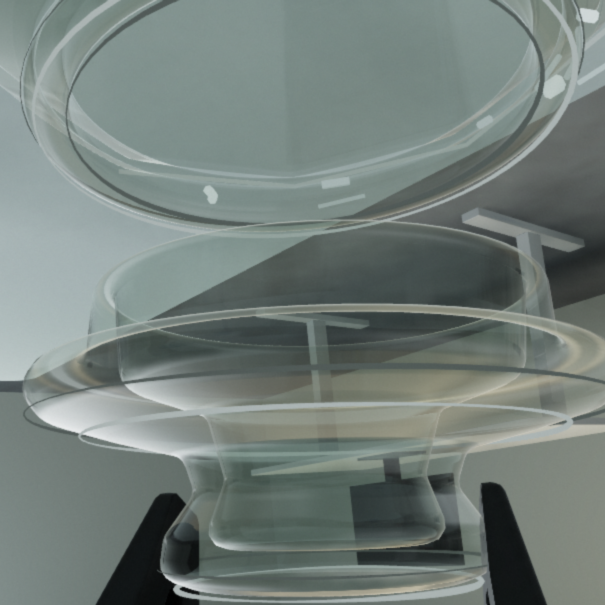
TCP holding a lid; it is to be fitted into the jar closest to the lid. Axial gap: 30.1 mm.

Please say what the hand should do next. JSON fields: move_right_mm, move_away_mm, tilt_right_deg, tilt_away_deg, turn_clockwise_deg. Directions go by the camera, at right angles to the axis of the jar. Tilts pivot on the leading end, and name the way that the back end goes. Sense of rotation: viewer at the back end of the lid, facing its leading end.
{"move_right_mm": 0.3, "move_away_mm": -1.9, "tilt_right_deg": 4, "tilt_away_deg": -1, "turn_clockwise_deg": 0}

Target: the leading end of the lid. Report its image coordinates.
(319, 299)

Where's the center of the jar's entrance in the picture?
(304, 134)

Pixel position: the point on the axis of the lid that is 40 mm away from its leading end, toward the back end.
(327, 529)

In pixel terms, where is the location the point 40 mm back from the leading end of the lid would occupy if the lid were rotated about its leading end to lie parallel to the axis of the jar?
(343, 528)

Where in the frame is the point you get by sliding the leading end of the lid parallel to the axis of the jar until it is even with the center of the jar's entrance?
(303, 140)

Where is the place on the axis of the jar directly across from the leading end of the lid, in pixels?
(320, 296)

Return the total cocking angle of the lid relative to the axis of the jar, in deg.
4°
